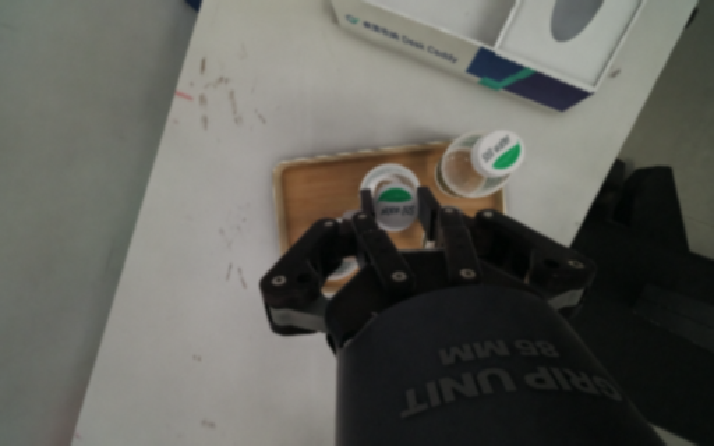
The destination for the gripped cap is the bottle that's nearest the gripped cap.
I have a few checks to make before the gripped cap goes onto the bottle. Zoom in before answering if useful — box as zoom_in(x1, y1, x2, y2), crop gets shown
zoom_in(350, 150, 490, 290)
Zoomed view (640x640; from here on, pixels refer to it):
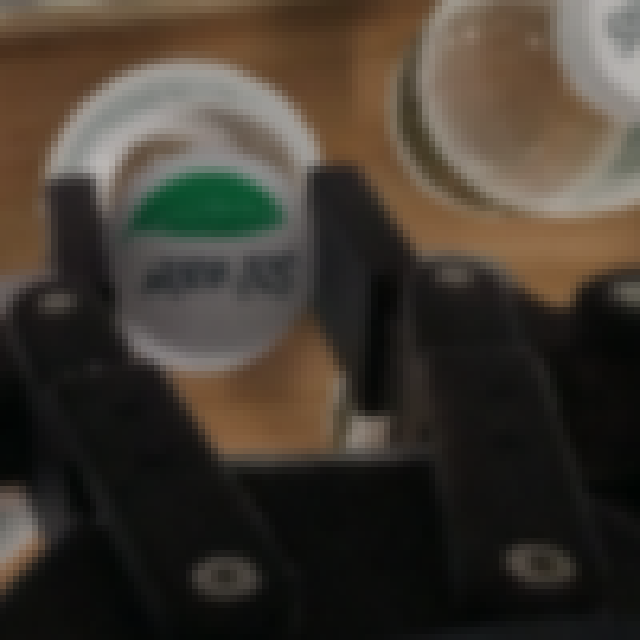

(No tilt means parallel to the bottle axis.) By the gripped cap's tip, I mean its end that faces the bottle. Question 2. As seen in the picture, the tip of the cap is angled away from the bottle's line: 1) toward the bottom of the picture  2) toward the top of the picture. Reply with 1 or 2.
1

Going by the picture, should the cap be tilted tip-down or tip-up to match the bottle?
tip-up

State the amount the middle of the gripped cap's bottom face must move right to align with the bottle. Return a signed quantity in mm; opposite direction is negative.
-7.8

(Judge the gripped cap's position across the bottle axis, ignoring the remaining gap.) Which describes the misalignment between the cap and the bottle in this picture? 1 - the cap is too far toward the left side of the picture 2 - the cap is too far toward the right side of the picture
2

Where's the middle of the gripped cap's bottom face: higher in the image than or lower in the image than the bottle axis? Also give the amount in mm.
Lower, 11.0 mm

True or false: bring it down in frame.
False

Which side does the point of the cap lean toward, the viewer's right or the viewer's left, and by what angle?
The viewer's left, 10°

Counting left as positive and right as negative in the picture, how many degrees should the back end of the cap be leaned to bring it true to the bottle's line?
10°
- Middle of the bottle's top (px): [153, 197]
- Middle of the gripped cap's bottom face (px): [199, 268]
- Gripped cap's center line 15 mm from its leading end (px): [211, 251]
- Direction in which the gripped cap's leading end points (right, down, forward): [0.00, 0.11, 0.99]
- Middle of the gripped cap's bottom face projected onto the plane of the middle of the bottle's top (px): [201, 266]
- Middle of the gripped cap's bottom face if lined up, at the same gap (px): [149, 196]
